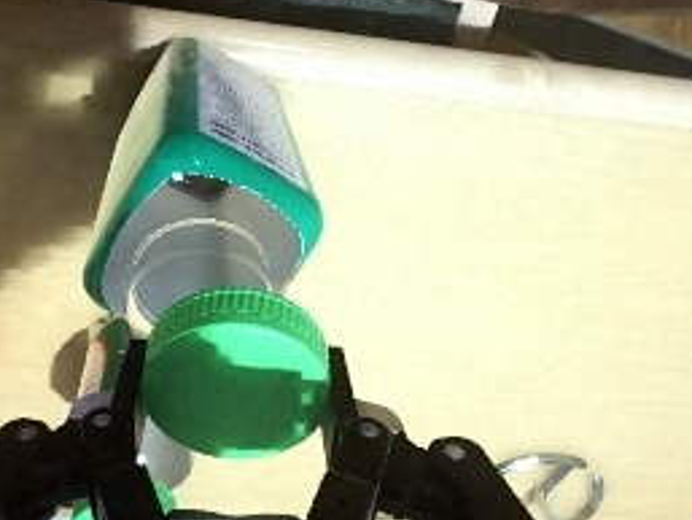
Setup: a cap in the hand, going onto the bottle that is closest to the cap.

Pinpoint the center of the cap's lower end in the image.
(236, 359)
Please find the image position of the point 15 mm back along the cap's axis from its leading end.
(235, 393)
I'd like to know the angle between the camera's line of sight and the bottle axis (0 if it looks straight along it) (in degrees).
35°
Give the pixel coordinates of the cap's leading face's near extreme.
(234, 285)
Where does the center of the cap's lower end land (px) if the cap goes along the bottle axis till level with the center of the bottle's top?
(231, 295)
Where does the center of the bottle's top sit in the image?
(201, 288)
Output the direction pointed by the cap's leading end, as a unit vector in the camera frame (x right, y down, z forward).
[0.06, -0.56, 0.83]
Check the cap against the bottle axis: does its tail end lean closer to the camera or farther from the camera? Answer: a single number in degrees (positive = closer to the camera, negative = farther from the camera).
-1
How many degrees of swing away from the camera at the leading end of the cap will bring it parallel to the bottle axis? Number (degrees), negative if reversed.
+1
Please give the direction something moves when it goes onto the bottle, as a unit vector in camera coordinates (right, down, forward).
[-0.02, -0.54, 0.84]
